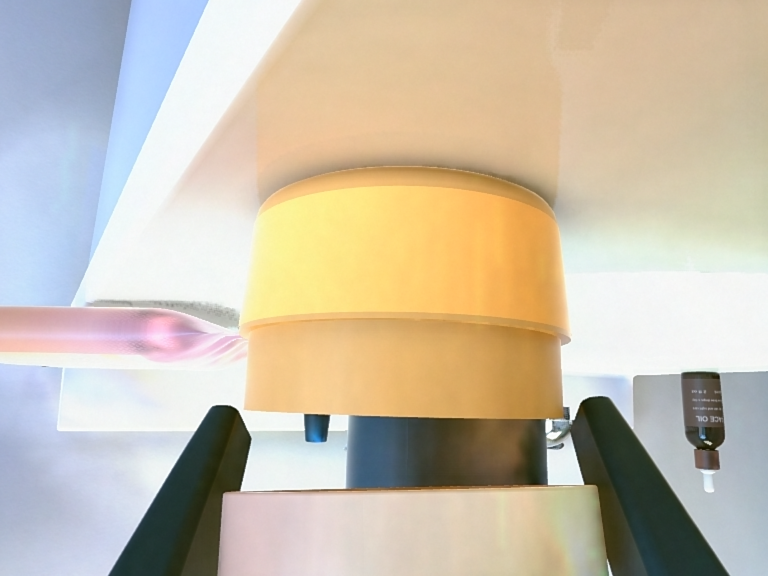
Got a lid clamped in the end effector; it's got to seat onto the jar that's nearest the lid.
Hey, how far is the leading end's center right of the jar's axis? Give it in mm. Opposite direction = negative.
1.6
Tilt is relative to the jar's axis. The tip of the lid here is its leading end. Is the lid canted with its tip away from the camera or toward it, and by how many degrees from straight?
Tip away from the camera, 8°
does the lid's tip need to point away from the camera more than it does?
no
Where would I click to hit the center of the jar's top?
(401, 413)
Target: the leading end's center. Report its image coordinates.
(408, 488)
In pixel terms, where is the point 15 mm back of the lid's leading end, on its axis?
(410, 570)
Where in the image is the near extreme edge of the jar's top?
(400, 416)
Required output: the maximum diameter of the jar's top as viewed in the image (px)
320 px
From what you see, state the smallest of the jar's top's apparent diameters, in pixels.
6 px
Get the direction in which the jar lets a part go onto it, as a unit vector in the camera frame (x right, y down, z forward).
[0.02, -0.98, 0.20]
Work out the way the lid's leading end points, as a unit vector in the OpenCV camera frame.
[-0.02, -0.95, 0.33]
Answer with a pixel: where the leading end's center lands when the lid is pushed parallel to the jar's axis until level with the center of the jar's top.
(409, 413)
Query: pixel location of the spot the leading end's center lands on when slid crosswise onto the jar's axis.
(400, 486)
